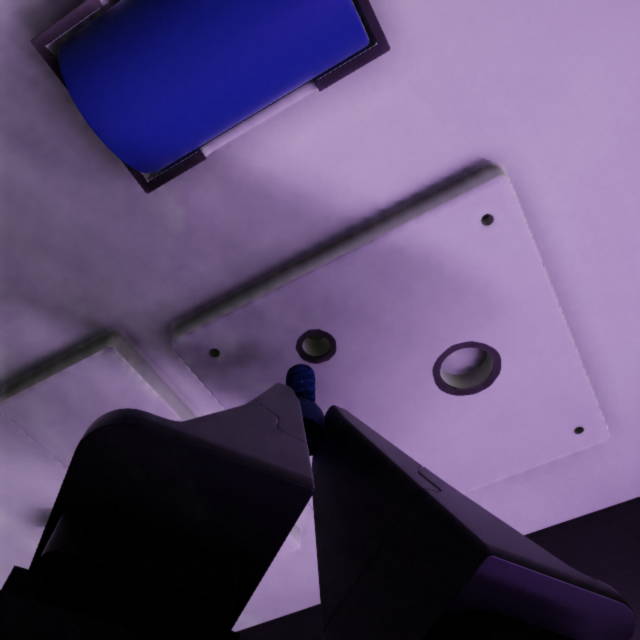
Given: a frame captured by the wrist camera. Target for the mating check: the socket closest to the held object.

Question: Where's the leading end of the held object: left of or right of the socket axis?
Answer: left

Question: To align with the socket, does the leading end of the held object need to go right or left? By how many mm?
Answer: 5 mm right

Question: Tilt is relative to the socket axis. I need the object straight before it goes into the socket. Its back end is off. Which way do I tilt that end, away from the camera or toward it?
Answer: Away from the camera.

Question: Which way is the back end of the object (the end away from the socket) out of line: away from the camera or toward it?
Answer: Toward it

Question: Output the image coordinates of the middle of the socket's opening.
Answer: (316, 346)

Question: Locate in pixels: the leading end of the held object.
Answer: (300, 376)

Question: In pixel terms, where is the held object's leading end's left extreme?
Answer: (286, 376)

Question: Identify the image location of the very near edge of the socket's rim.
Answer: (316, 335)

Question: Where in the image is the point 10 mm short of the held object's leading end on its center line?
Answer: (300, 395)

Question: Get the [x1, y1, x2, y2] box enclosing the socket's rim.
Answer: [302, 335, 330, 358]

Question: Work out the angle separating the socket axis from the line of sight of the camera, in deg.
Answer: 36

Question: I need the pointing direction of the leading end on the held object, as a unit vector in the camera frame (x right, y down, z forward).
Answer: [-0.01, -0.45, 0.89]

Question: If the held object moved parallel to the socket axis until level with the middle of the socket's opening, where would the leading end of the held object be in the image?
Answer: (301, 345)

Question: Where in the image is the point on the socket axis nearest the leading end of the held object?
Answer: (316, 377)

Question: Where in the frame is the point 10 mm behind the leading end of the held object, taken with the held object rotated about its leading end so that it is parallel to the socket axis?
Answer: (300, 399)

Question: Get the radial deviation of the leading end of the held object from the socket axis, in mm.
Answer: 5
